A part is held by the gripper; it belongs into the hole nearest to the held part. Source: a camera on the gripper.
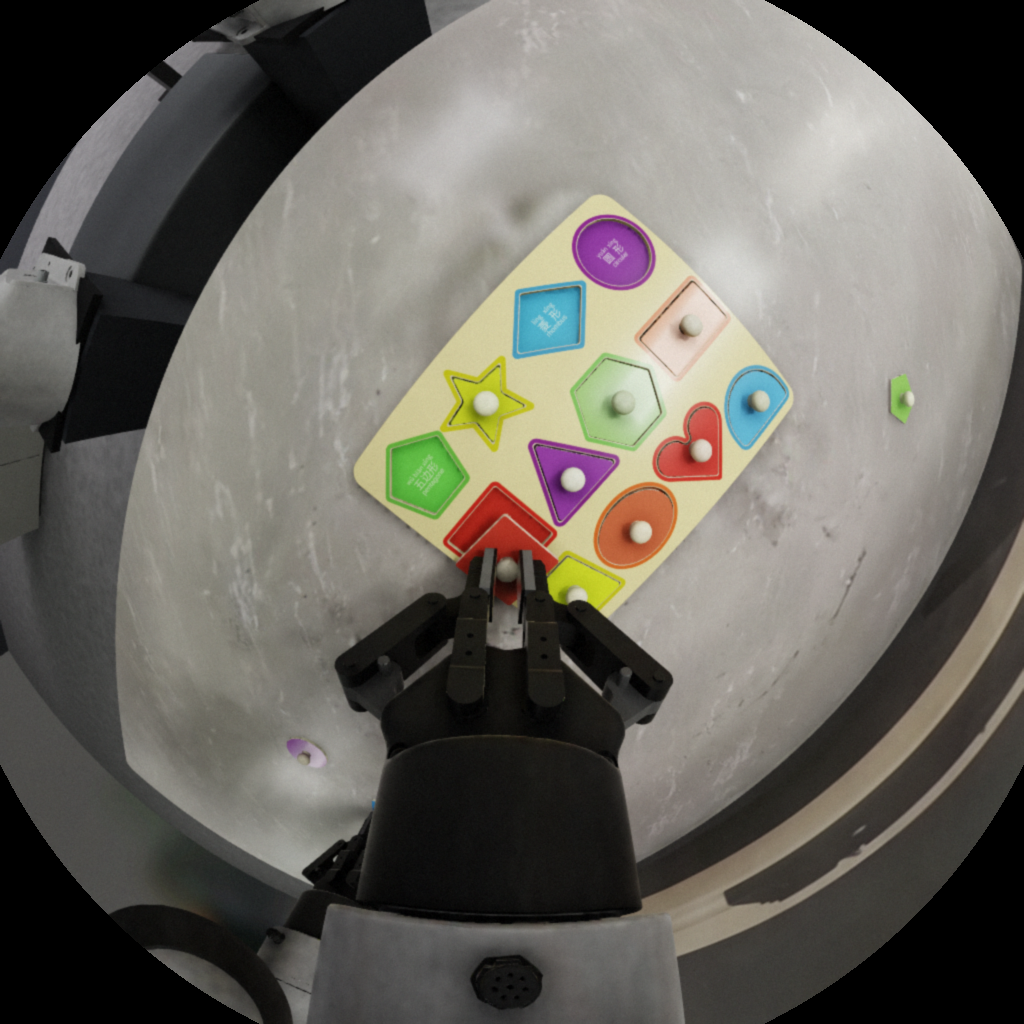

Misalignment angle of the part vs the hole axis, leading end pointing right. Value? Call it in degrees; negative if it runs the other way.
1
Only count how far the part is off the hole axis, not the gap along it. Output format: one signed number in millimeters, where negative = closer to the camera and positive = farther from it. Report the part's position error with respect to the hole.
12
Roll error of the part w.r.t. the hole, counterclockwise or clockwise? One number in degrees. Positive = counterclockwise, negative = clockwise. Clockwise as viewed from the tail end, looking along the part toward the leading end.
-2
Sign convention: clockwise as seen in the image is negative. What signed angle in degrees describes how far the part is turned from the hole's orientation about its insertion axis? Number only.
-2
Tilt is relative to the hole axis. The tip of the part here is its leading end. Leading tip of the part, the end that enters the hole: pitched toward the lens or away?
Toward the lens
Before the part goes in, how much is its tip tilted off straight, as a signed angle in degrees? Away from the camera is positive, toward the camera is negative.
-7°
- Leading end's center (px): (507, 560)
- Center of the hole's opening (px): (499, 538)
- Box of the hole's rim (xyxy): [447, 485, 553, 586]
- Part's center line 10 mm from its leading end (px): (506, 569)
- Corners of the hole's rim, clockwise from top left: (494, 485), (553, 533), (504, 586), (447, 542)
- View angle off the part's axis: 30°
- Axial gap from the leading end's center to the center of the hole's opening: 6 mm
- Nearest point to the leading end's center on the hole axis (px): (499, 541)
